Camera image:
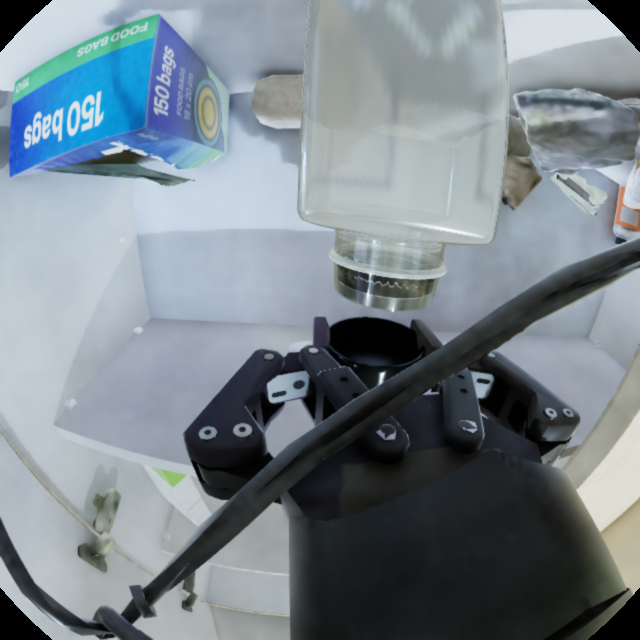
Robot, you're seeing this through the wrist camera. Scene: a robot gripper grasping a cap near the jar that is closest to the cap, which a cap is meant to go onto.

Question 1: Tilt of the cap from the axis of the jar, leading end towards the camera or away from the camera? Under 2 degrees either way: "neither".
neither
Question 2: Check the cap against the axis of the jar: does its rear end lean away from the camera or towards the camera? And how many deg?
1 degree towards
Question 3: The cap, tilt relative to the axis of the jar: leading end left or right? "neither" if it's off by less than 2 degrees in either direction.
neither
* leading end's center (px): (375, 338)
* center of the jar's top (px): (383, 290)
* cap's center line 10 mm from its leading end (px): (373, 354)
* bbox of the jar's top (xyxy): [334, 274, 432, 312]
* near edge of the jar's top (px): (381, 310)
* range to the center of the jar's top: 14.1 cm
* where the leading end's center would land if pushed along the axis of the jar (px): (382, 290)
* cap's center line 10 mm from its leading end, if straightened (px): (372, 353)
